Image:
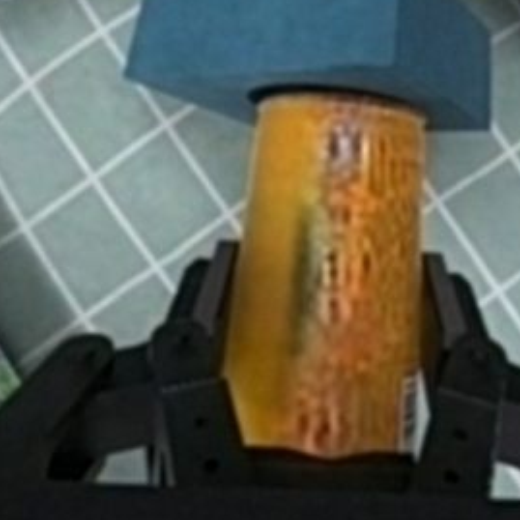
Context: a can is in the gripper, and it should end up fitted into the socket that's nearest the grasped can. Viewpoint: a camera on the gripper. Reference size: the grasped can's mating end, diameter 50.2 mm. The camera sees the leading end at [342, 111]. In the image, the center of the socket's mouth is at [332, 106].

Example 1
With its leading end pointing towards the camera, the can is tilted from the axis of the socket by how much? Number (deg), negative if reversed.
1
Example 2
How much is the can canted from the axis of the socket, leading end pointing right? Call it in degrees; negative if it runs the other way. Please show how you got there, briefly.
Leading end at [342, 111]
50 mm back along its center line: [326, 300]
If it were straight, that would be at [322, 300]
The difference has a component of 4.1 px right
At about 3.74 px/mm, that's 4.1 / 3.74 = 1.1 mm
Its tail end leans asin(1.1 / 50) = 1° that way, so its leading end points left
=> -1
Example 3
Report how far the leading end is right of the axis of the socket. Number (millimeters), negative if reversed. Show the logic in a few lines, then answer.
Leading end at [342, 111], socket at [332, 106]
Gap along the axis ≈ 1.4 mm
Pushed straight in, it lands at [342, 107]
Its miss has a component of 10.3 px right
Scale that way ≈ 3.32 px/mm
Offset = 10.3 / 3.32 = 3.1 mm
=> 3.1
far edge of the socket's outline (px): [331, 123]
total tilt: 2°
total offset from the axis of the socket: 3.1 mm
